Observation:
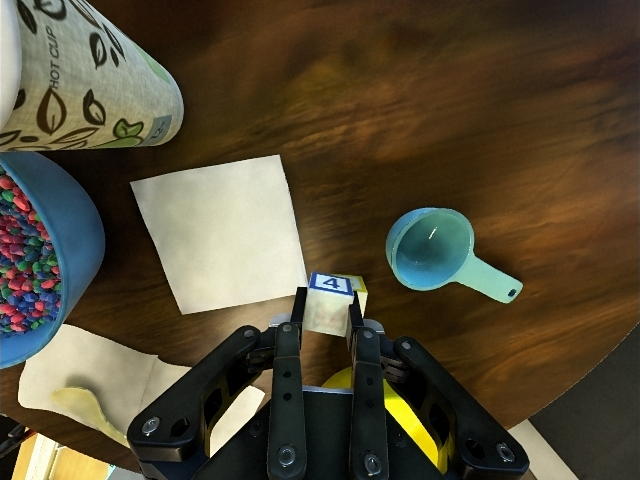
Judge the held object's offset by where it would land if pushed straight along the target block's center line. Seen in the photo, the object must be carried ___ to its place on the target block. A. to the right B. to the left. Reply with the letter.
A

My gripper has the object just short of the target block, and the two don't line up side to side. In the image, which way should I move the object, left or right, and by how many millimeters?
Right, 13 mm

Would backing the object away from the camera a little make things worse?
No

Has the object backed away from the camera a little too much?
No

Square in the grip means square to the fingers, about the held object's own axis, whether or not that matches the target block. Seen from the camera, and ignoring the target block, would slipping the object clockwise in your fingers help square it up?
No

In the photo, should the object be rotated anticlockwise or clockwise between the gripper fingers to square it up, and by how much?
It should be rotated 6° anticlockwise between the fingers.

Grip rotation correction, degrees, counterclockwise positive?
+6°

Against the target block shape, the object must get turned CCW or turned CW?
CCW

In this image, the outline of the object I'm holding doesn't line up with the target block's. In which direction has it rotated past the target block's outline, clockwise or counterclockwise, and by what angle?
Clockwise, 4°.

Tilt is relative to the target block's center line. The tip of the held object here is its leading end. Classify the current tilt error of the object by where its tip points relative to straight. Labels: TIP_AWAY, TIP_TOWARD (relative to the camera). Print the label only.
TIP_AWAY
